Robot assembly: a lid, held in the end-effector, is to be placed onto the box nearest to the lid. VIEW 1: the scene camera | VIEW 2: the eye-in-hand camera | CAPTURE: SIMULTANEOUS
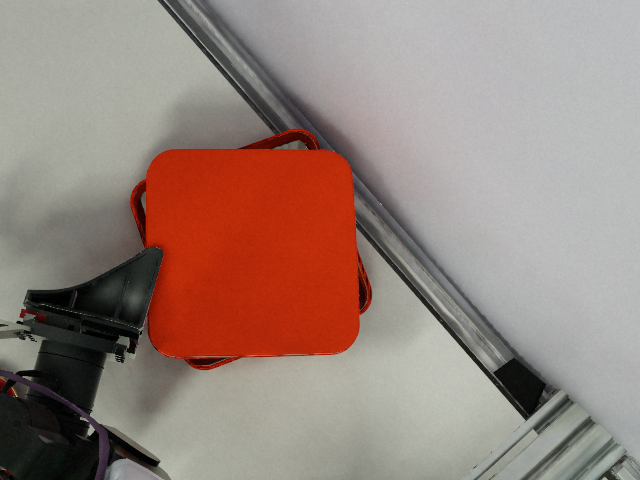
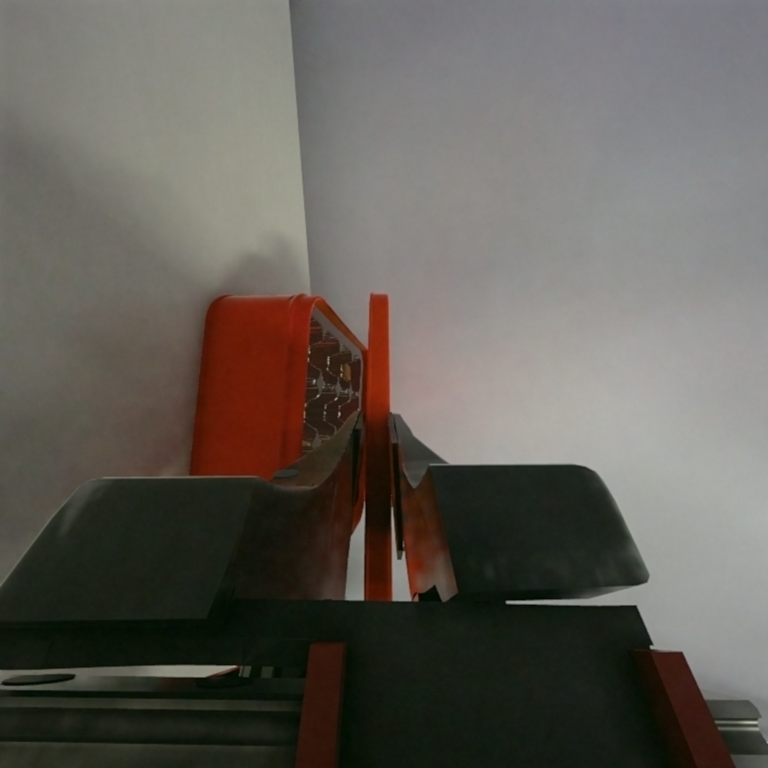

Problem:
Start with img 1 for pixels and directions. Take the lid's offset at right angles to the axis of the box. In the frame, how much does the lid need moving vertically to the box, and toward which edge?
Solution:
7.6 mm, toward the top edge

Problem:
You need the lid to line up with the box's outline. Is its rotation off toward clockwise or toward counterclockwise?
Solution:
It's off toward clockwise.

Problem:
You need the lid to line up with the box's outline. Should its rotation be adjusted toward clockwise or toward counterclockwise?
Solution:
It should be adjusted toward counterclockwise.

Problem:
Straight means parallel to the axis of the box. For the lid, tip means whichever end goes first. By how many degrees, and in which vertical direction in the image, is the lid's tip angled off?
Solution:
5.1° down

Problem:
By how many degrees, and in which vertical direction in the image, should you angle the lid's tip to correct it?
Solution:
5.1° up

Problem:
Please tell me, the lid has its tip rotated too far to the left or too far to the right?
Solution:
Too far to the left.

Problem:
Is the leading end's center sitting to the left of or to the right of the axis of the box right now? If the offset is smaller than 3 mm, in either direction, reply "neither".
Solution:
neither
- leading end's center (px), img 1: (252, 252)
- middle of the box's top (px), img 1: (251, 246)
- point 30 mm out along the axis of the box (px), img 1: (251, 243)
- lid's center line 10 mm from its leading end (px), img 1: (253, 250)
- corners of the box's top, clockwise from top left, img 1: (123, 186), (311, 121), (378, 307), (189, 375)
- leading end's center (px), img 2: (374, 451)
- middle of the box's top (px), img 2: (347, 440)
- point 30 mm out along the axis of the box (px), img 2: (383, 442)
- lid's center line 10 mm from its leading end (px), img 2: (387, 451)
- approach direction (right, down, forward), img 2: [-0.99, -0.03, 0.14]
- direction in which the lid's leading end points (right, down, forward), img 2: [-1.00, 0.01, 0.01]
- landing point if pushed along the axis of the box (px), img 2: (345, 449)
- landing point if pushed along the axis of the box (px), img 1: (252, 254)

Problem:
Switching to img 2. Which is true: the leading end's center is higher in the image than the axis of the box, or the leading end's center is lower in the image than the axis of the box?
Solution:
lower
